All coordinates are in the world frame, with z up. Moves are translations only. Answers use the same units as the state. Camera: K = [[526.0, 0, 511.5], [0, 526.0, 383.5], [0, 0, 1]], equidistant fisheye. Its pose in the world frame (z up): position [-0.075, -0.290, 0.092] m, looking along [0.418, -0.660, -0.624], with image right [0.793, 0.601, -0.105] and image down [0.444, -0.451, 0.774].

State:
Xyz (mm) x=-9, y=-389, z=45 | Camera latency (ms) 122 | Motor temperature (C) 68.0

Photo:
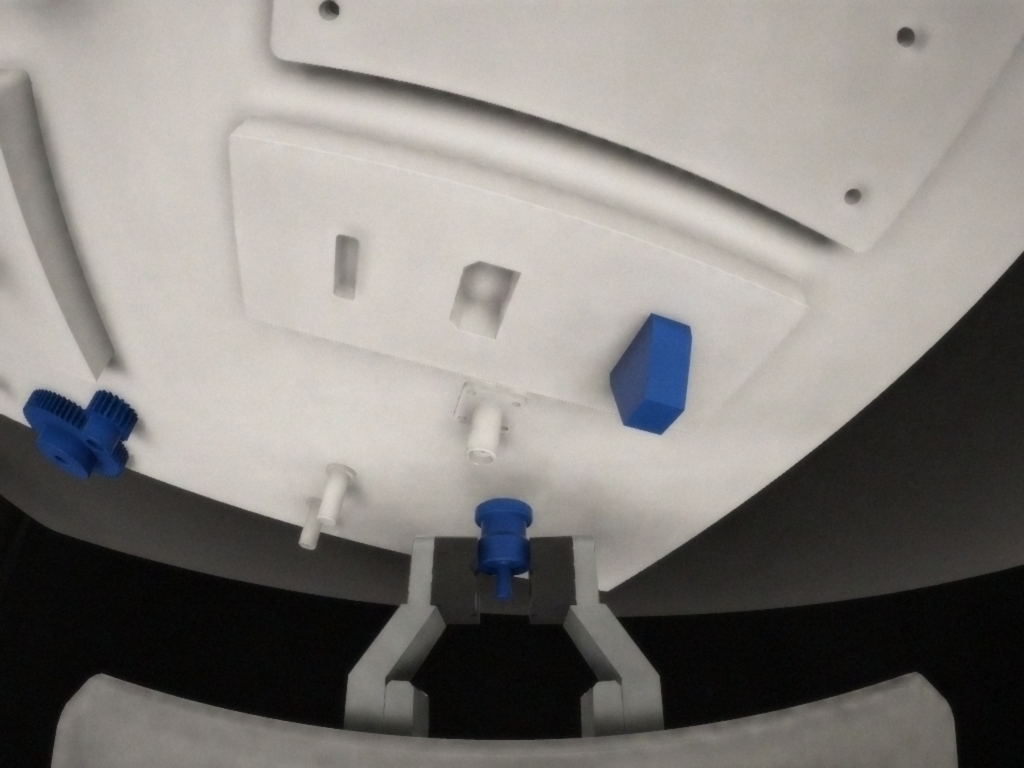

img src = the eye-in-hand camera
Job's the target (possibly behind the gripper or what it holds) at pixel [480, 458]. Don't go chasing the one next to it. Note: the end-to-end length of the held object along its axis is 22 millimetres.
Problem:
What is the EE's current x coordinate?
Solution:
-9 mm
